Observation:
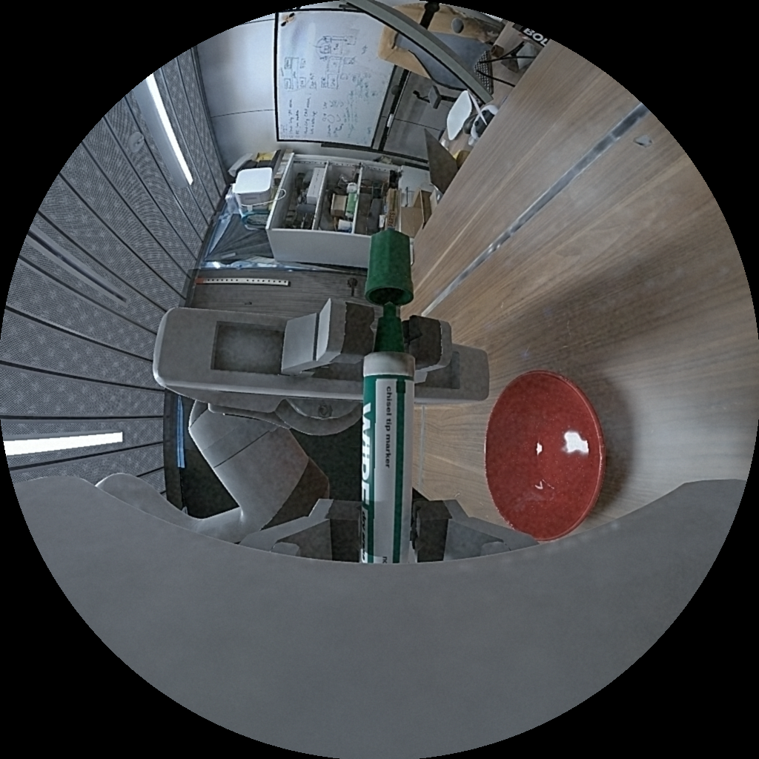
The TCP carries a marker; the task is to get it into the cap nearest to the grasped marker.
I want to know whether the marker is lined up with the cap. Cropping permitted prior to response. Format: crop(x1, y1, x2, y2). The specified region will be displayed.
crop(310, 230, 450, 370)
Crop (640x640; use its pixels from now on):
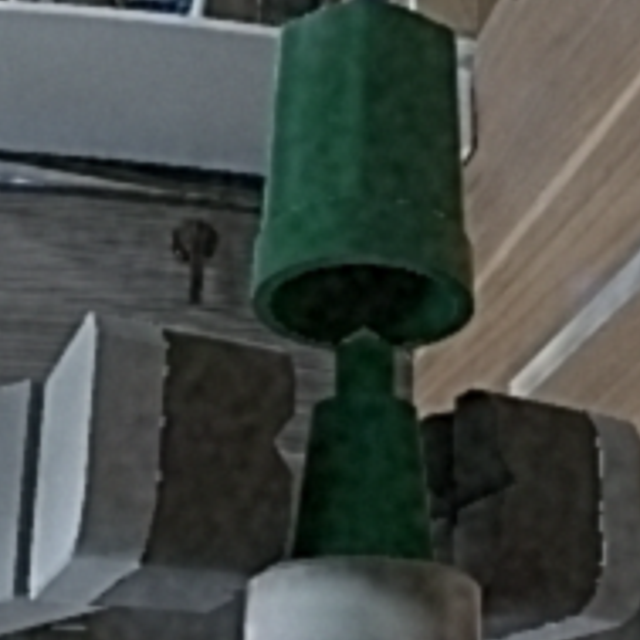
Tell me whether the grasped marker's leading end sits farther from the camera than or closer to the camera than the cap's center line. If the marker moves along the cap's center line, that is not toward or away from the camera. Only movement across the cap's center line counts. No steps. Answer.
closer
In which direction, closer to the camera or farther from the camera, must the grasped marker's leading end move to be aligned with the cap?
farther
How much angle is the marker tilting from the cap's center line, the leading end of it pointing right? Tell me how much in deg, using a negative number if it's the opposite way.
-0.6
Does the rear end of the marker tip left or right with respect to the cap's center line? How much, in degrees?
0.6° right
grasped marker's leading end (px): (365, 326)
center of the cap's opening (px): (363, 308)
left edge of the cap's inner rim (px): (268, 306)
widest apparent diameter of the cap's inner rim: 188 px
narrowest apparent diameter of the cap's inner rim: 83 px
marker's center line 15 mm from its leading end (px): (363, 514)
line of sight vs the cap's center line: 63.5°
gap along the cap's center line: 3 mm
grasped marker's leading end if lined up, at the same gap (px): (362, 339)
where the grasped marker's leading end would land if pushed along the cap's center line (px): (365, 295)
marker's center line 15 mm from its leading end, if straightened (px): (361, 512)
